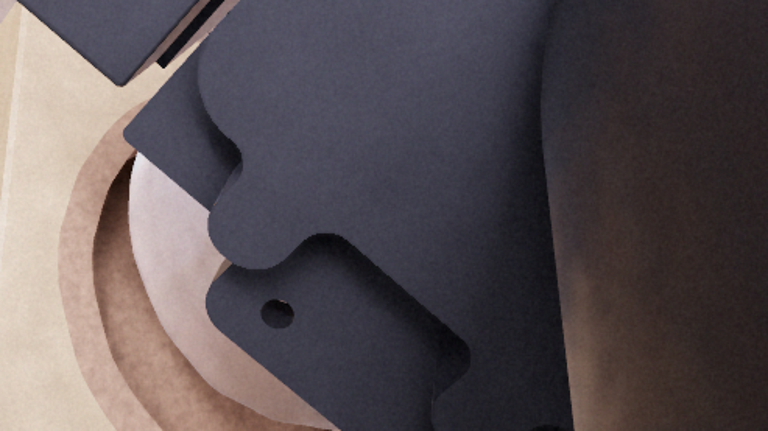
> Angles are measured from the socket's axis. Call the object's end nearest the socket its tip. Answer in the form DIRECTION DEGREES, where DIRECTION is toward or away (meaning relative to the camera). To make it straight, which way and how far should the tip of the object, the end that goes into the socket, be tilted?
toward 5
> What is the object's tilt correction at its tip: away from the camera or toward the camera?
The tip needs 5° toward the camera.
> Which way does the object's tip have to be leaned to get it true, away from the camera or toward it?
Toward
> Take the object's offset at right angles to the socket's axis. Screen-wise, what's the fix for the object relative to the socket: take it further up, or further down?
Take it further down on the screen.
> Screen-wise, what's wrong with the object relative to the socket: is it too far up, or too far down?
It's too far up on the screen.
